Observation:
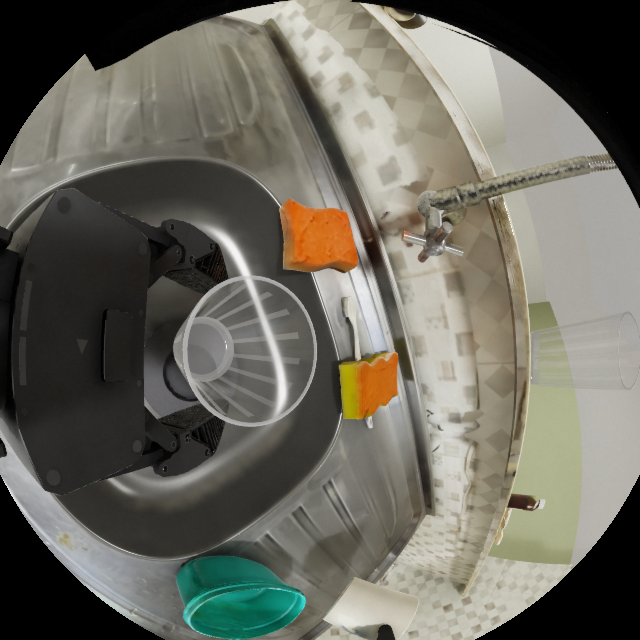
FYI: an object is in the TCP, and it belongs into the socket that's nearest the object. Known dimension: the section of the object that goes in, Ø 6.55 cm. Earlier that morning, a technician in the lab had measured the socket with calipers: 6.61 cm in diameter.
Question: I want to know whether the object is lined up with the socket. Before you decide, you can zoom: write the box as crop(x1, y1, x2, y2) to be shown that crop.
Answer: crop(130, 280, 320, 470)
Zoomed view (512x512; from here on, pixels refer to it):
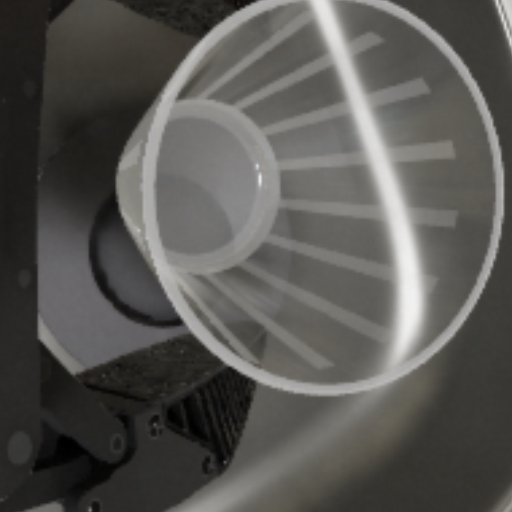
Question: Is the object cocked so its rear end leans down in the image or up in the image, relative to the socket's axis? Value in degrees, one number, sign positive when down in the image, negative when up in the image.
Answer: 0
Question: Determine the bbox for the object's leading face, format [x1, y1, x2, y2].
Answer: [118, 108, 263, 263]
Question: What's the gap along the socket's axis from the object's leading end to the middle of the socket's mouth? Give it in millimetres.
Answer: Can't tell exactly from nearly end-on: about 8 to 38 mm. A side view would help.
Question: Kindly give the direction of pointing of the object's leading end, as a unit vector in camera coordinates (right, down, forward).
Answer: [-0.68, 0.09, 0.73]
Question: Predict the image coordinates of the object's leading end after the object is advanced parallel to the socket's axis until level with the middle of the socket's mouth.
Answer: (177, 185)
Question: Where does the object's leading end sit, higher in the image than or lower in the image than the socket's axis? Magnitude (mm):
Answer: Higher, 28 mm
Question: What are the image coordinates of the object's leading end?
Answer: (193, 186)
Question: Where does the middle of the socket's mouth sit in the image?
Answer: (163, 251)
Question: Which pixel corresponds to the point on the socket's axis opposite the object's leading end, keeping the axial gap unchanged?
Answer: (178, 259)
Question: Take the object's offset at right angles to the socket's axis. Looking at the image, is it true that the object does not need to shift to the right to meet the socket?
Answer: Yes
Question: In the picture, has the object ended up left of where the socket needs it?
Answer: No
